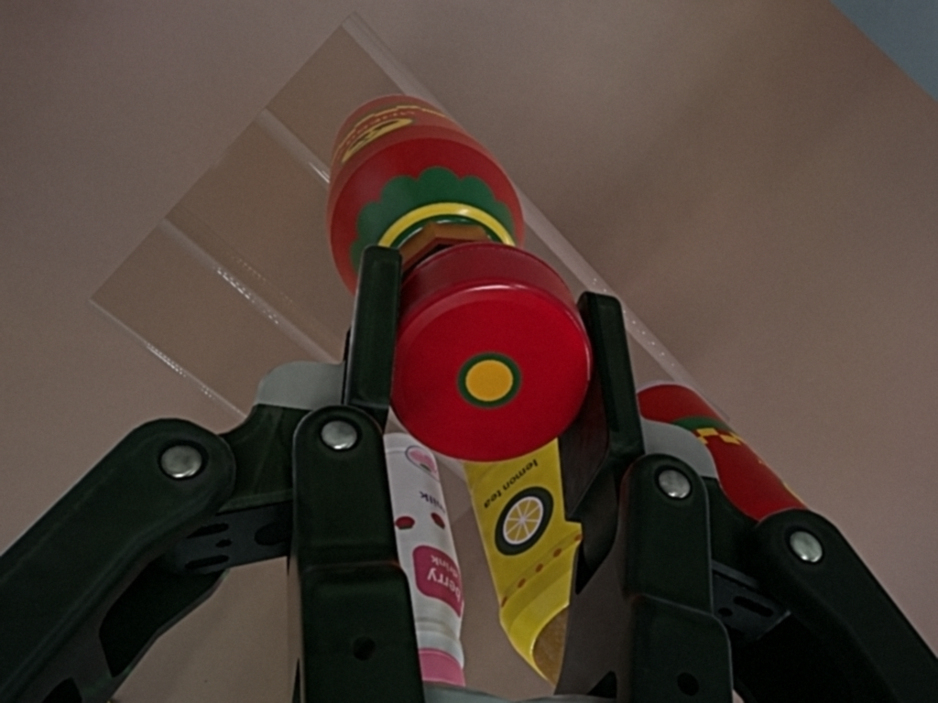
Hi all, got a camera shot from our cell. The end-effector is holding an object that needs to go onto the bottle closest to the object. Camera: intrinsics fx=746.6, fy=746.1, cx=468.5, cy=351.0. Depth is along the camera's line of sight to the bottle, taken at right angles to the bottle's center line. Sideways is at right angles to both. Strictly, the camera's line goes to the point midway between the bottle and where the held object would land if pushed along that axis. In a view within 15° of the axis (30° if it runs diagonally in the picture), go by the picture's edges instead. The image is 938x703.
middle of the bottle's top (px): (456, 303)
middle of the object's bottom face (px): (481, 330)
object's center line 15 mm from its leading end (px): (487, 369)
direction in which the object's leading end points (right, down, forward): [-0.05, -0.46, 0.88]
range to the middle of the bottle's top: 16.1 cm
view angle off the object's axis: 26°
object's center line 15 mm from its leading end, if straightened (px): (496, 362)
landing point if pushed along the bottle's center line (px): (464, 292)

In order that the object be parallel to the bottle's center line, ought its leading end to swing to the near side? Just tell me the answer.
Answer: no

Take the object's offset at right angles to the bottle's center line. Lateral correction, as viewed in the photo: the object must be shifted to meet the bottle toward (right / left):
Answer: Left

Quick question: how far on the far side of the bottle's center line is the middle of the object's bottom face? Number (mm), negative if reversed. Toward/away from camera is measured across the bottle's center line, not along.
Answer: -1.4

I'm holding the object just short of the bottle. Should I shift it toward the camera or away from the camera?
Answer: I should shift it away from the camera.

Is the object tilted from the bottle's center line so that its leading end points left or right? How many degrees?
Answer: right, 7°
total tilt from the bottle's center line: 7°
